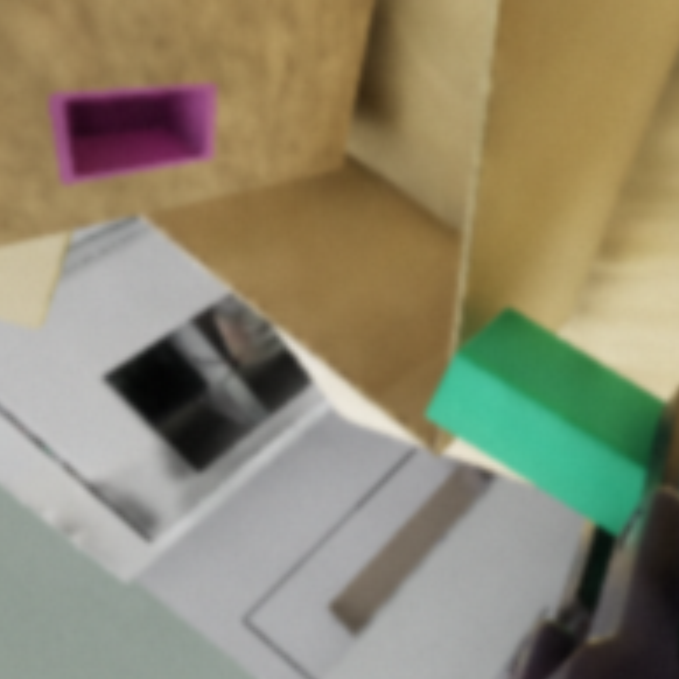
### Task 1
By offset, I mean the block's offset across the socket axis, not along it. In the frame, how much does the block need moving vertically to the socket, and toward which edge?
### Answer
4 mm, toward the bottom edge
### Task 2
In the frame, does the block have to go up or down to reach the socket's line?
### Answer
It has to go down in the frame.
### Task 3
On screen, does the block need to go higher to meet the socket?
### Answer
No
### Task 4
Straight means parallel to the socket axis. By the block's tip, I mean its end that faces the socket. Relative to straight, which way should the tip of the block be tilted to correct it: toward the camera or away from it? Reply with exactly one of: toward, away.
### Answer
away
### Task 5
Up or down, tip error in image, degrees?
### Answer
Down 6°
